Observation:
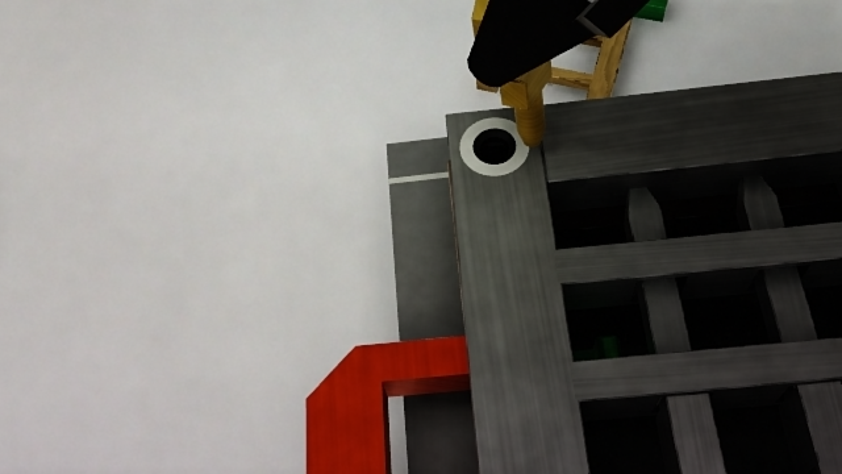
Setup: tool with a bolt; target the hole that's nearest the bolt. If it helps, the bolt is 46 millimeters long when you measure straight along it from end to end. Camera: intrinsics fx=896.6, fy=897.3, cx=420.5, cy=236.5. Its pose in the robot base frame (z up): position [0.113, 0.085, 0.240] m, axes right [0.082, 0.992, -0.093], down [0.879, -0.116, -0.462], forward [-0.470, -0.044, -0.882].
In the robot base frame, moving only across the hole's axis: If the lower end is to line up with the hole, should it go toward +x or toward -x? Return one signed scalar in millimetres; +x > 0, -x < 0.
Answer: -2.3
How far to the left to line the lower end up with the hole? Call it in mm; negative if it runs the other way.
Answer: 8.1
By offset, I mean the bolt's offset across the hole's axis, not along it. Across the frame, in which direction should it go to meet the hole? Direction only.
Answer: left
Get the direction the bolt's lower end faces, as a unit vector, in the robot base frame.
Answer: [0.29, 0.05, -0.96]
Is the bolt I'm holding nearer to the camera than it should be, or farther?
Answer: It's nearer than it should be.
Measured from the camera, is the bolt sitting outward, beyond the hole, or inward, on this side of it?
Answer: Inward
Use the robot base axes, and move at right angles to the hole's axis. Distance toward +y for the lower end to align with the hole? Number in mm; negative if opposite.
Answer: -7.9
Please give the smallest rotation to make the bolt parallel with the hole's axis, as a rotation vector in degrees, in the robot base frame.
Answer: [-3, 17, 0]
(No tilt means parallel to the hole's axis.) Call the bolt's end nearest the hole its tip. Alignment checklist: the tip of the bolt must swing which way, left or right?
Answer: left
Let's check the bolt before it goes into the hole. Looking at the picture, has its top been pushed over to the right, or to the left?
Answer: Left
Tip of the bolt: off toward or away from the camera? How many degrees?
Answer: Toward, 16°
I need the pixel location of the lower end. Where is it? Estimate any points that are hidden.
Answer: (532, 142)
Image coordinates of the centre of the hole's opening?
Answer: (494, 146)
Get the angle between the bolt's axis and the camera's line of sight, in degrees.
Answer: 50°
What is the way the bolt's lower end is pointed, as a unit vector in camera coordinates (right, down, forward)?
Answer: [0.16, 0.69, 0.70]
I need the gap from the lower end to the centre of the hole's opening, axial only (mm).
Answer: 3.4 mm
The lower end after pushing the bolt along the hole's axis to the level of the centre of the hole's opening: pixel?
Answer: (532, 150)
